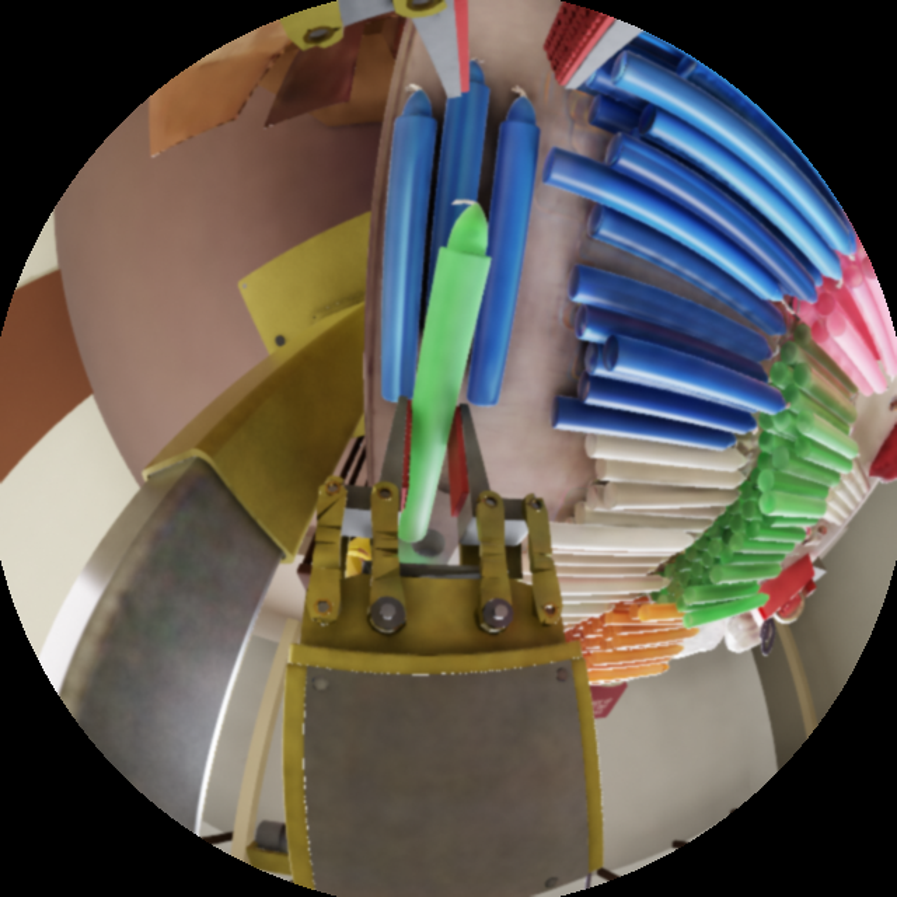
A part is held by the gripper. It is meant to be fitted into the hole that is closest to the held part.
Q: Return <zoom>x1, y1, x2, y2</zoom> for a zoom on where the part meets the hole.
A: <zoom>340, 430, 500, 590</zoom>
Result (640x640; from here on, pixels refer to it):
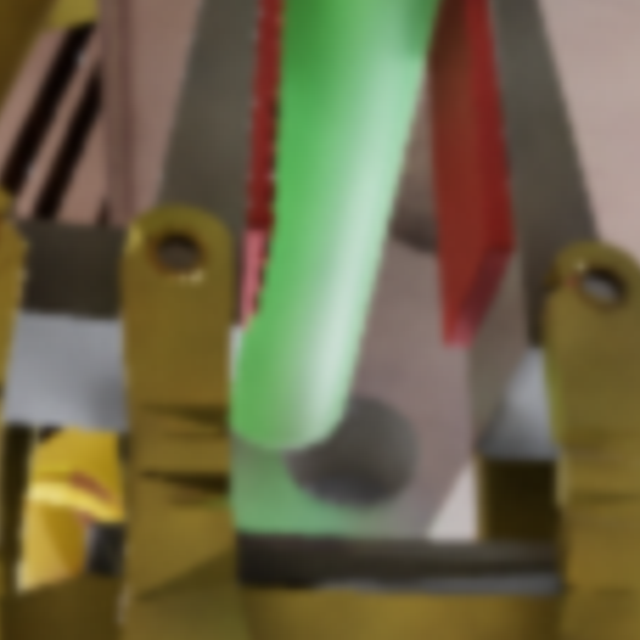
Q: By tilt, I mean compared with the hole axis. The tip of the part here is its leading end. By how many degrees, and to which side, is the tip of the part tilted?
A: 5° to the left
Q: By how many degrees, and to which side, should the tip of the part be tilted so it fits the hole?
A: 5° to the right
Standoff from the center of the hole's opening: 16.1 mm
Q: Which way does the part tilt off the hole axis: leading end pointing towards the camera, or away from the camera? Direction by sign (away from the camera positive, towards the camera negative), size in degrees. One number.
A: -1
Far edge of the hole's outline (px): (352, 394)
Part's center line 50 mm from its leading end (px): (316, 198)
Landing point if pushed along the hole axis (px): (278, 452)
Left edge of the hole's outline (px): (280, 445)
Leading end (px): (279, 401)
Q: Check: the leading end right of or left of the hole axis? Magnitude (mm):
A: Left, 13.7 mm
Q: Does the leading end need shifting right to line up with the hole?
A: Yes
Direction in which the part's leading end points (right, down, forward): [-0.19, 0.80, 0.57]
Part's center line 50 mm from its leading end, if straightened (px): (285, 200)
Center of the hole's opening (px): (351, 449)
